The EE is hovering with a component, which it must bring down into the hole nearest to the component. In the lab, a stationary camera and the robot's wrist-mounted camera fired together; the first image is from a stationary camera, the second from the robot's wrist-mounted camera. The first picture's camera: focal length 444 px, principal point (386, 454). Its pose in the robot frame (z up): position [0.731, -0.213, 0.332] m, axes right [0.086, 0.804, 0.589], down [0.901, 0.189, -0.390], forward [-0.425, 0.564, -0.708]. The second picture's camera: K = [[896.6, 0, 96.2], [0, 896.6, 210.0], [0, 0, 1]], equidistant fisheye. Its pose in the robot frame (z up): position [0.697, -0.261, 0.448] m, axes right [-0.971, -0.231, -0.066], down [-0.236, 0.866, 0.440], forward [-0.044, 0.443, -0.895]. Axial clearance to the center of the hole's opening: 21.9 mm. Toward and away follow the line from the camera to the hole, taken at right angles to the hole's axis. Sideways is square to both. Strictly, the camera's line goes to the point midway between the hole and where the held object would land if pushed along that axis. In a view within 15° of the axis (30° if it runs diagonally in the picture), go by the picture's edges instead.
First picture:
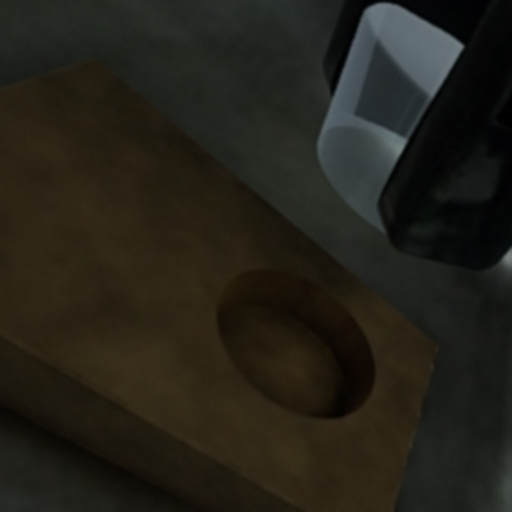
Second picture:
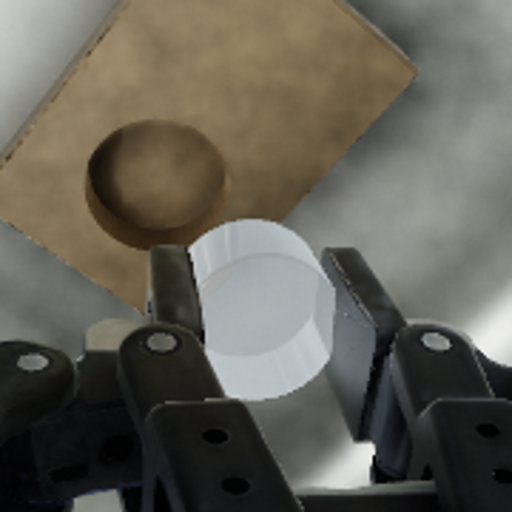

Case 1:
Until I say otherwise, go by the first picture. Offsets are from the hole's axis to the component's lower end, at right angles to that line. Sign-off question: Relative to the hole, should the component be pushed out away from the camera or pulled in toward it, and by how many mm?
In toward the camera, 21.4 mm

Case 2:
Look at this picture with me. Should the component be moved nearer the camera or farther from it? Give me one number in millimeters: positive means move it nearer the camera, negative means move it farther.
+21.4 mm
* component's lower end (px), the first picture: (398, 188)
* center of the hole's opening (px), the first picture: (304, 341)
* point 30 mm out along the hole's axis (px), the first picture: (408, 210)
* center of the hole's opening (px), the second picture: (156, 187)
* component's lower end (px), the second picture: (247, 290)
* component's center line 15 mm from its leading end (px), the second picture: (259, 324)
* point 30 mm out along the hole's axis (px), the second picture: (155, 256)
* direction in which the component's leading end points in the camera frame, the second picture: [0.00, -0.32, 0.95]
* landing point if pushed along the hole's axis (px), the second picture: (238, 238)
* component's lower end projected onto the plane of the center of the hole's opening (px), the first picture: (334, 274)
